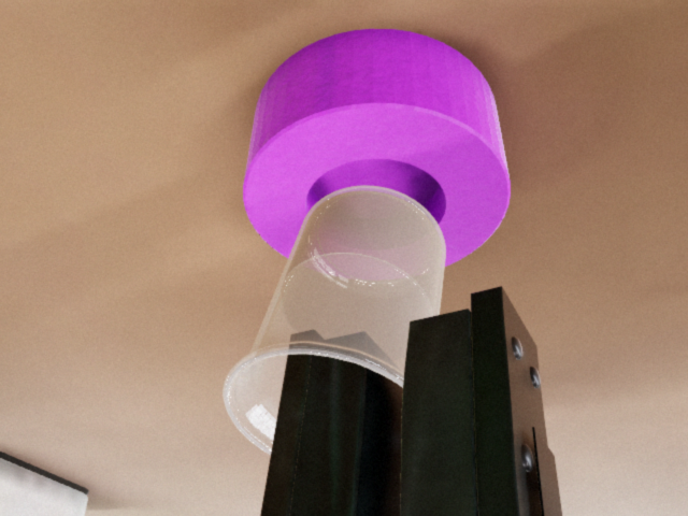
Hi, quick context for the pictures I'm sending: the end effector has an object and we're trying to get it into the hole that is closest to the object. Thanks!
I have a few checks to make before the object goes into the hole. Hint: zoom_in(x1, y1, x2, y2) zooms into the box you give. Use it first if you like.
zoom_in(160, 70, 500, 410)
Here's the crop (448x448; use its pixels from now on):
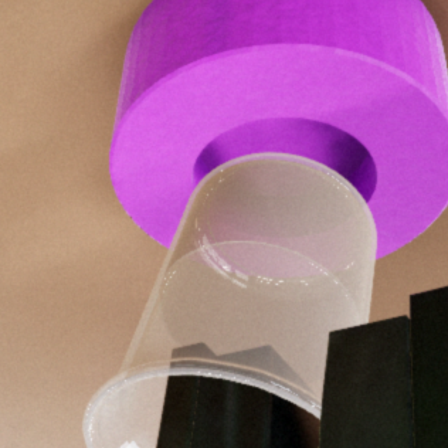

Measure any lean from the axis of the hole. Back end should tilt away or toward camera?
away

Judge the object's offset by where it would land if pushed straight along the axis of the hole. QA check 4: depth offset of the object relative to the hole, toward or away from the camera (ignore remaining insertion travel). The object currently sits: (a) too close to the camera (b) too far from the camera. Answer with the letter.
a

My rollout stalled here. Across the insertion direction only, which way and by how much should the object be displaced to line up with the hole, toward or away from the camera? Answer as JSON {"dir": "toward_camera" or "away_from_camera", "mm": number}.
{"dir": "away_from_camera", "mm": 2}

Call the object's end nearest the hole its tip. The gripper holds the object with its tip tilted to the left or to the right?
The tip is tilted to the right.

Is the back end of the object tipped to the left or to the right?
left
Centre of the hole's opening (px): (283, 183)
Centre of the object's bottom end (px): (282, 222)
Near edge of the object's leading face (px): (285, 148)
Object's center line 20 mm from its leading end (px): (262, 301)
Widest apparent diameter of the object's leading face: 180 px
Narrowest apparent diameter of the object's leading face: 137 px
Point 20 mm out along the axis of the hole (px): (284, 271)
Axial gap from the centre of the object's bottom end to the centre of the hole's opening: 11 mm
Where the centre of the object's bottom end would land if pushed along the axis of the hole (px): (281, 175)
